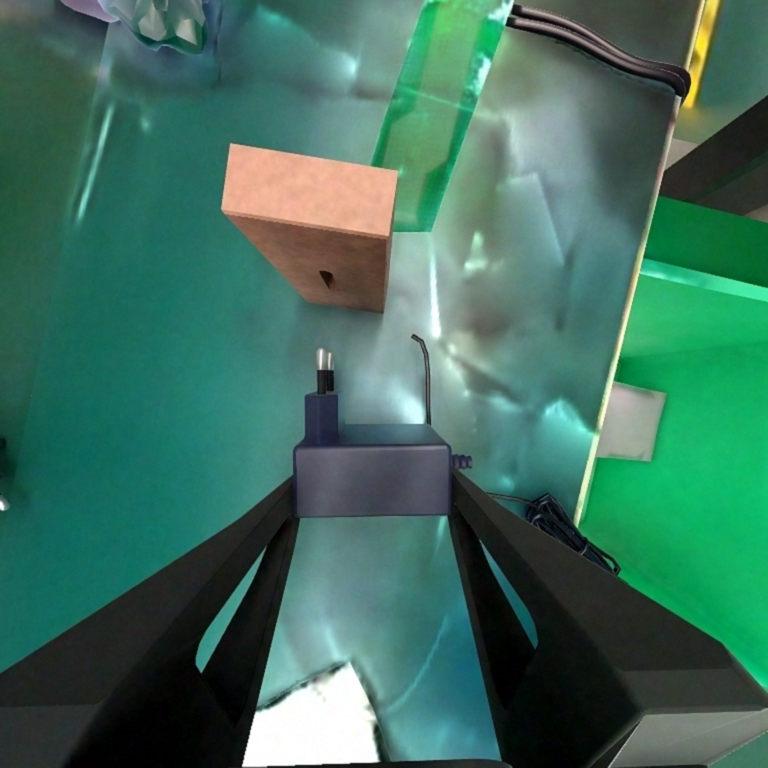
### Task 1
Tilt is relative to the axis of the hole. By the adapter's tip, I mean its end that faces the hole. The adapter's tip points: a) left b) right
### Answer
a
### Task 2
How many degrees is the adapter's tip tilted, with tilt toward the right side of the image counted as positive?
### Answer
-9°
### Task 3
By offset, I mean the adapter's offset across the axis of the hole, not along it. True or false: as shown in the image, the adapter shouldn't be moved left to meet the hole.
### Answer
False
